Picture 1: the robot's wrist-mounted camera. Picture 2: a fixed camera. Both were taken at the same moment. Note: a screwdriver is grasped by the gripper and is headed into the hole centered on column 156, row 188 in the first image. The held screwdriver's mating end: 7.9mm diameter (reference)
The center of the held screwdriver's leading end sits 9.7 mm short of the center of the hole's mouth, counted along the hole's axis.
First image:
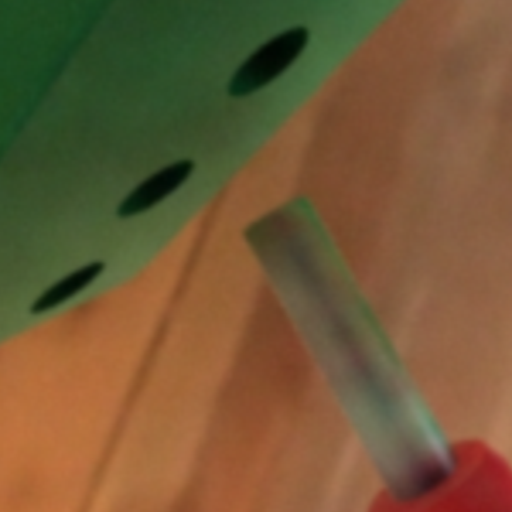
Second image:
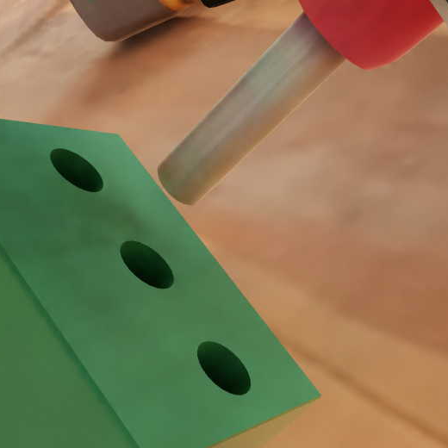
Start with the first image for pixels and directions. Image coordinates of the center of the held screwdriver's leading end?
(274, 214)

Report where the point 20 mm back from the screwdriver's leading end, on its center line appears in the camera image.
(370, 383)

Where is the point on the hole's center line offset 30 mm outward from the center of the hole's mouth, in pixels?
(339, 417)

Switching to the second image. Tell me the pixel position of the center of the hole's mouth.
(147, 264)

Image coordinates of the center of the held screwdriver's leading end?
(177, 184)

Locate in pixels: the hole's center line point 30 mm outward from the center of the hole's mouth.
(283, 102)

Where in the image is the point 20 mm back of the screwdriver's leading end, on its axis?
(272, 88)

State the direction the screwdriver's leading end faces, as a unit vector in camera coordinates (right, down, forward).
[-0.62, 0.49, 0.61]

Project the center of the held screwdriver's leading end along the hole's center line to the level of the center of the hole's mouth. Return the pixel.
(140, 230)

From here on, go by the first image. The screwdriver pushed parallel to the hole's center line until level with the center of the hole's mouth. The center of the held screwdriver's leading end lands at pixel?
(216, 142)

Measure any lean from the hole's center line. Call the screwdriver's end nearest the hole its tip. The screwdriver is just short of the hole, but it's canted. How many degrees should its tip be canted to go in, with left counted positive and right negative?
+9°

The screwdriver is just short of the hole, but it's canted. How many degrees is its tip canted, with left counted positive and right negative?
-9°

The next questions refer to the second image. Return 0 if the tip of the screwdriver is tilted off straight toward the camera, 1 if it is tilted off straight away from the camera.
1

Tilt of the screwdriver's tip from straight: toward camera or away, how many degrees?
Away, 8°
